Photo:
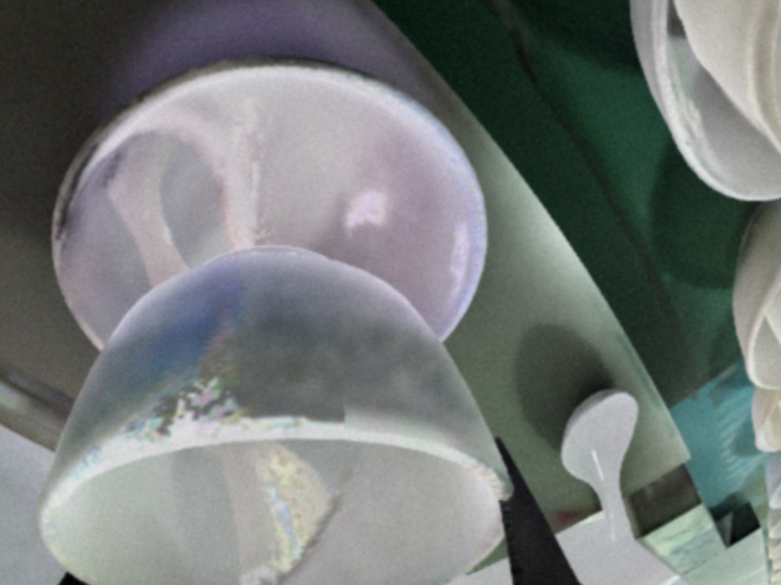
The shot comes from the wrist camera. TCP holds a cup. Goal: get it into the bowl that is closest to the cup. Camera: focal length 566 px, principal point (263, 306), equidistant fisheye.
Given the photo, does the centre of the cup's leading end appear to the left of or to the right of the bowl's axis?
Left
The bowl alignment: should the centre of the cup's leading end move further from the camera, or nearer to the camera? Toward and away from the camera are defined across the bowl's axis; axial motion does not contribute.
Nearer
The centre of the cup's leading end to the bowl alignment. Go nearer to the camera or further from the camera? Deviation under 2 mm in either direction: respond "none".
Nearer
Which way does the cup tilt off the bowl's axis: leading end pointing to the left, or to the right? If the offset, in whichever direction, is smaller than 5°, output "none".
none
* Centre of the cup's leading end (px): (268, 327)
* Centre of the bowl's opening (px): (271, 277)
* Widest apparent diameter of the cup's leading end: 206 px
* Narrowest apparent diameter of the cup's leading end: 148 px
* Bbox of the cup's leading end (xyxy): [165, 243, 371, 392]
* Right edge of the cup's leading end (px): (371, 322)
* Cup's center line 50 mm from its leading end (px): (278, 563)
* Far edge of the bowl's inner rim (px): (276, 410)
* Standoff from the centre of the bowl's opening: 4.3 mm
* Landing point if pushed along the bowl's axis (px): (268, 313)
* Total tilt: 1.4°
